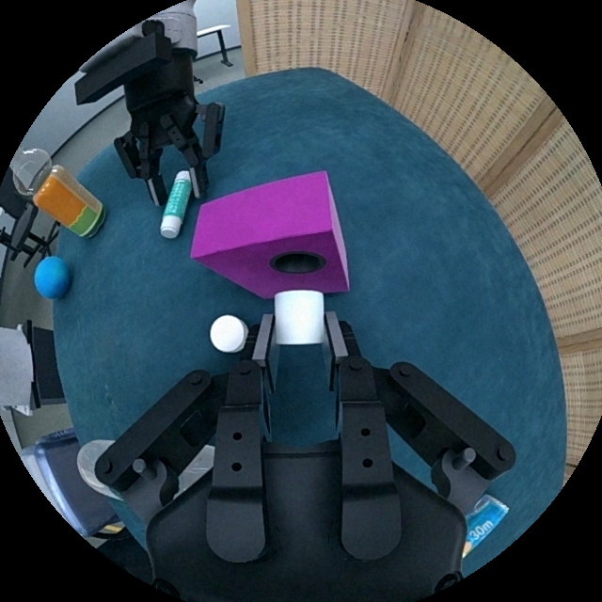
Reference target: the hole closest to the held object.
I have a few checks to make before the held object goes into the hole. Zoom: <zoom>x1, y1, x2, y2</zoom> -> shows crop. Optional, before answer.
<zoom>200, 210, 360, 370</zoom>
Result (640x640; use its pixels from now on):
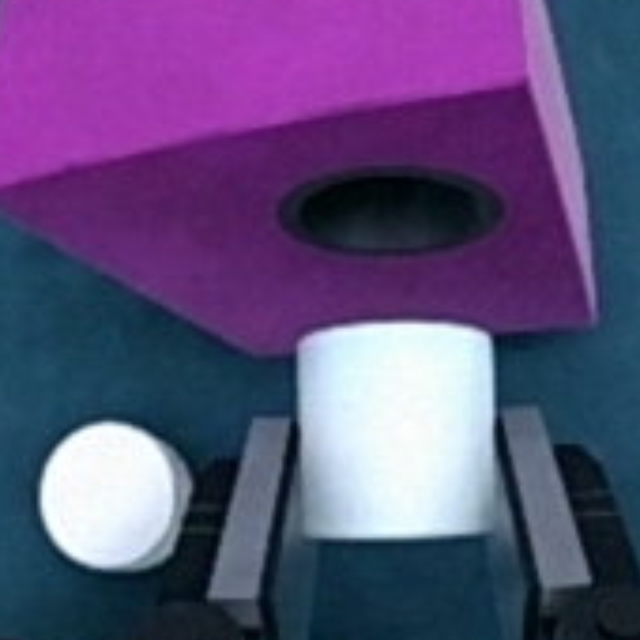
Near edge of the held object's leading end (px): (394, 322)
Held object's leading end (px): (394, 343)
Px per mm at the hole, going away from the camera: 2.8
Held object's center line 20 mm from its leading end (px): (398, 496)
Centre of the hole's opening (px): (390, 216)
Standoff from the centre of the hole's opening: 18.7 mm

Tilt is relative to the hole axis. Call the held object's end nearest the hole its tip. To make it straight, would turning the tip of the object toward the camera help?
No
